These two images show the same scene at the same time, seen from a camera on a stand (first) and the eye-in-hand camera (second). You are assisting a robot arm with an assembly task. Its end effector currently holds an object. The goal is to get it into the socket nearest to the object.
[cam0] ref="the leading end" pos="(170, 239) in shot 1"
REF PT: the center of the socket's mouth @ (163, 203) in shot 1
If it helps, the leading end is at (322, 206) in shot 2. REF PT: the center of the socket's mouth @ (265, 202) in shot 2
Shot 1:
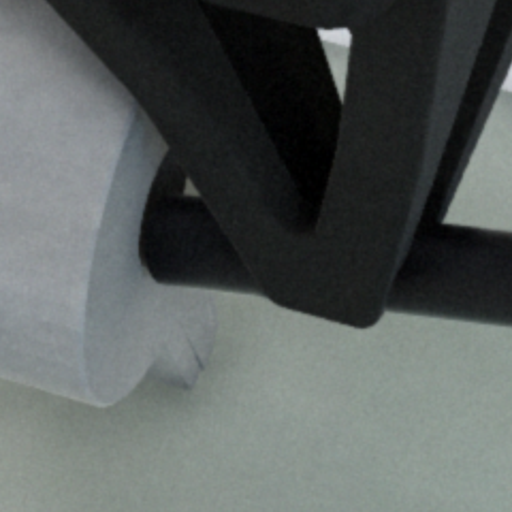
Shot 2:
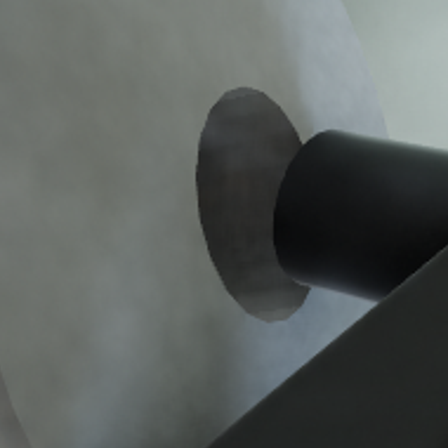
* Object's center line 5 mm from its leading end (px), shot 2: (381, 219)
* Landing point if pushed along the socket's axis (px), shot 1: (153, 234)
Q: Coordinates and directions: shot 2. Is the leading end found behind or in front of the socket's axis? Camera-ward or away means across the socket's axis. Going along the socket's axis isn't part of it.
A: Behind
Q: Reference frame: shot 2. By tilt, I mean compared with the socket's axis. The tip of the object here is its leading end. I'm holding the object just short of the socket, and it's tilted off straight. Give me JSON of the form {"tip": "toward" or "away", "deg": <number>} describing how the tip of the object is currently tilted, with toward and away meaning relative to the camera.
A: {"tip": "away", "deg": 10}
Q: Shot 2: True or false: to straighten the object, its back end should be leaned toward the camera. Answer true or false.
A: false
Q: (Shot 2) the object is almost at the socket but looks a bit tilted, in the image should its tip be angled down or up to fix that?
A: its tip should be angled down.
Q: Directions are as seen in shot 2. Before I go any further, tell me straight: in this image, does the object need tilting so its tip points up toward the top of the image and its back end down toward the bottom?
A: No
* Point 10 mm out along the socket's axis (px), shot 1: (239, 225)
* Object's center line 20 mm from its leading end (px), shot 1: (307, 255)
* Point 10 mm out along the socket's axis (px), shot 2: (399, 178)
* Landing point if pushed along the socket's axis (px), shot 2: (293, 211)
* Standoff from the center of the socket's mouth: 2.3 mm
